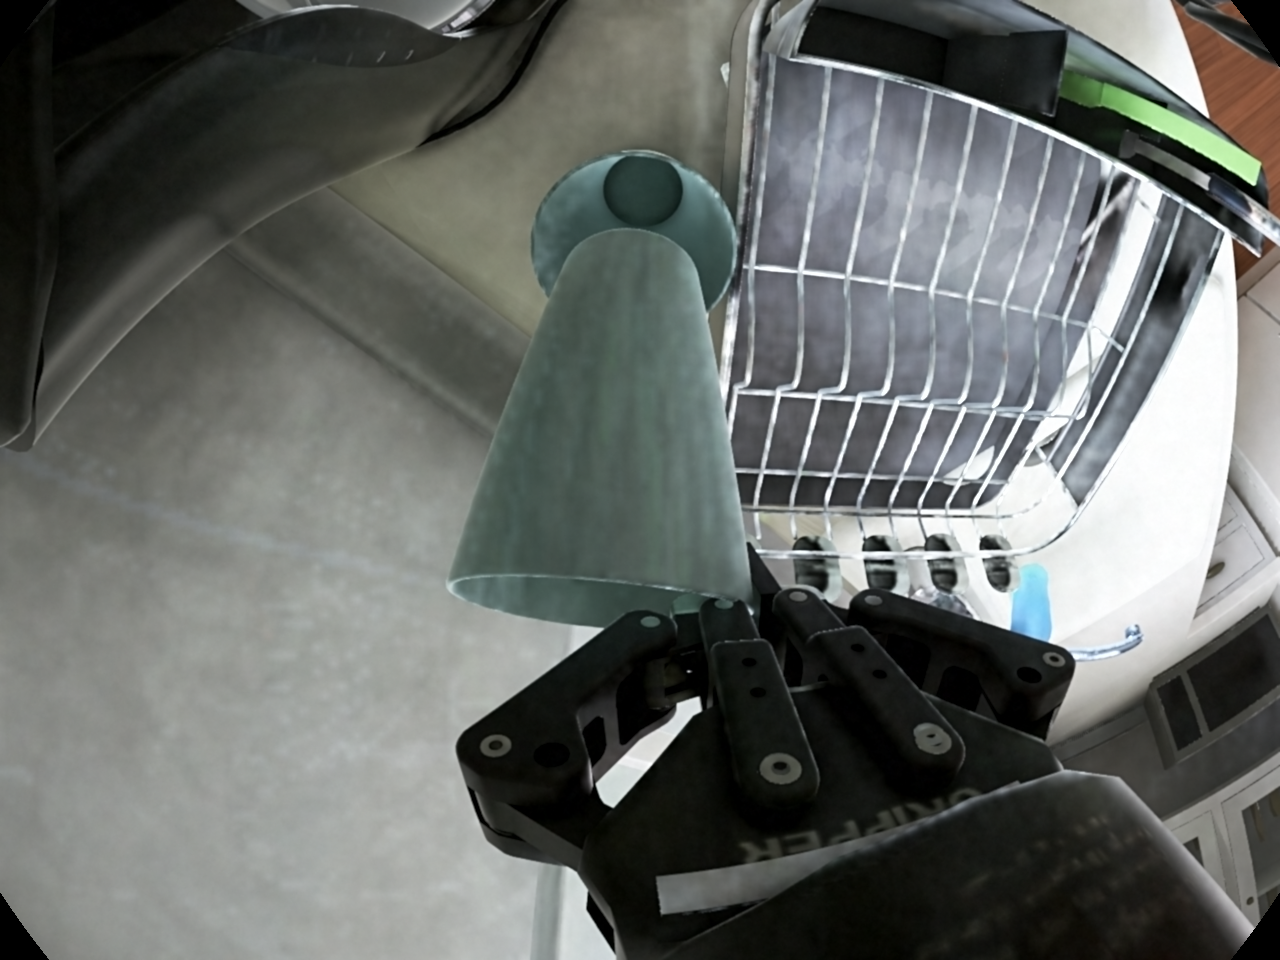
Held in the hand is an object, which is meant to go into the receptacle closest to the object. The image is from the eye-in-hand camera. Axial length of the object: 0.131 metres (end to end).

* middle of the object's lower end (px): (630, 274)
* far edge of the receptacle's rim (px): (620, 337)
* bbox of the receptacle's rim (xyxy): [534, 156, 732, 338]
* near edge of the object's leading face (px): (639, 226)
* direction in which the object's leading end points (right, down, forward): [0.07, -0.92, 0.39]
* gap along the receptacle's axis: 16 mm
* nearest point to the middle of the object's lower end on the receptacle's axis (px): (630, 265)
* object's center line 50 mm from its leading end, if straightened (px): (622, 331)
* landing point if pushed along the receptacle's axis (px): (632, 261)

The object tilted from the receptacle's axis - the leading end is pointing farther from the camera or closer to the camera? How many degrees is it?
closer, 23°

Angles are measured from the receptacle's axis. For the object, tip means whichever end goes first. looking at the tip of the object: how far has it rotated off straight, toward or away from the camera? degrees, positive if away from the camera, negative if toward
-23°

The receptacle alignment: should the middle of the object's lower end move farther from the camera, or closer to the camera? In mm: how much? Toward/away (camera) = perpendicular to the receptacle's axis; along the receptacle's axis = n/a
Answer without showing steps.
closer, 4 mm

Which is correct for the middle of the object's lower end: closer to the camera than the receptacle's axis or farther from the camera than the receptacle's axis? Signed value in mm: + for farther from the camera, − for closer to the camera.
+4
